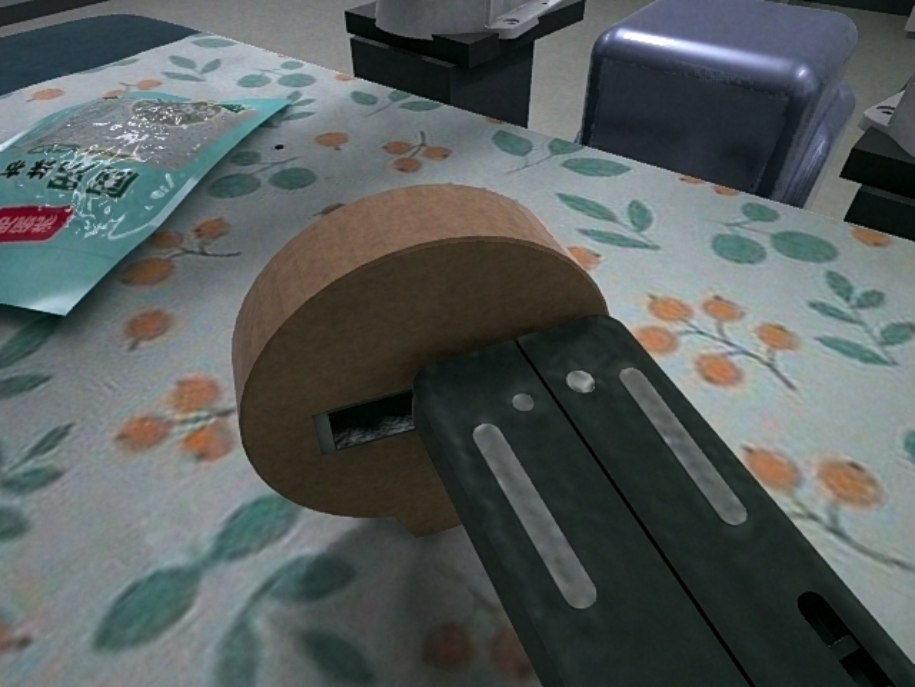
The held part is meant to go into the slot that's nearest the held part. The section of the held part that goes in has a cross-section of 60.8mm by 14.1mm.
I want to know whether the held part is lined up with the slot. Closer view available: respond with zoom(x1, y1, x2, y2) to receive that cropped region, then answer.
zoom(270, 90, 830, 650)
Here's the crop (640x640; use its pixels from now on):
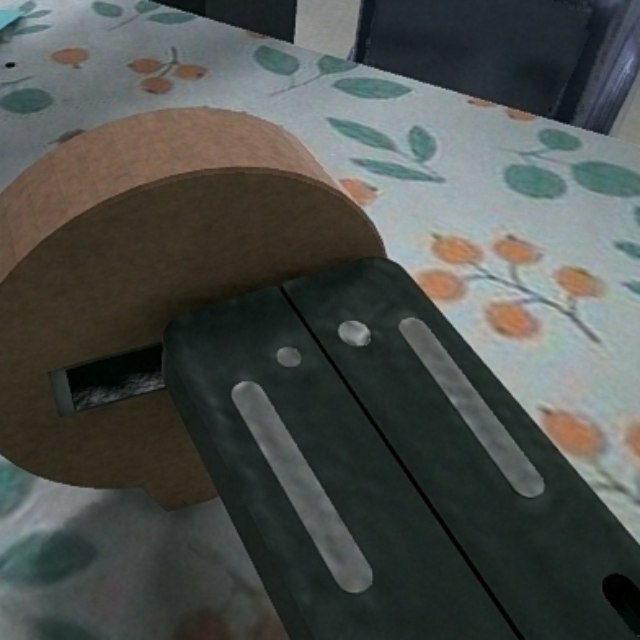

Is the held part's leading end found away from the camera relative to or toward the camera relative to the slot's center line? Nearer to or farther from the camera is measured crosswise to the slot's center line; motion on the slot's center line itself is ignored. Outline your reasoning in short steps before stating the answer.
Leading end at [273, 303], slot at [195, 357]
Gap along the axis ≈ 4.5 mm
Pushed straight in, it lands at [266, 291]
Its miss has a component of 27.0 px toward the camera
Scale that way ≈ 2.69 px/mm
Offset = 27.0 / 2.69 = 10.0 mm
Answer: toward

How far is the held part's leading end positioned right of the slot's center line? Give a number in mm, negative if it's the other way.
22.8

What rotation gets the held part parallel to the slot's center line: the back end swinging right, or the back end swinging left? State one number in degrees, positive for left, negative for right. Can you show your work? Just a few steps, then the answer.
Leading end at [273, 303]
50 mm back along its center line: [397, 488]
If it were straight, that would be at [379, 482]
The difference has a component of 16.3 px right
At about 5.33 px/mm, that's 16.3 / 5.33 = 3.1 mm
Its back end leans asin(3.1 / 50) = 4° that way, so its leading end points left
Answer: 4

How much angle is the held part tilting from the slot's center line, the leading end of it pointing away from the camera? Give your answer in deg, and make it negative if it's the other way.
-8

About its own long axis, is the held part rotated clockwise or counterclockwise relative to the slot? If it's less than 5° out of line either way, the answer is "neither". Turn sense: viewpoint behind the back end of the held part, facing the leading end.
neither
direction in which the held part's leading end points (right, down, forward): [-0.42, -0.70, 0.58]
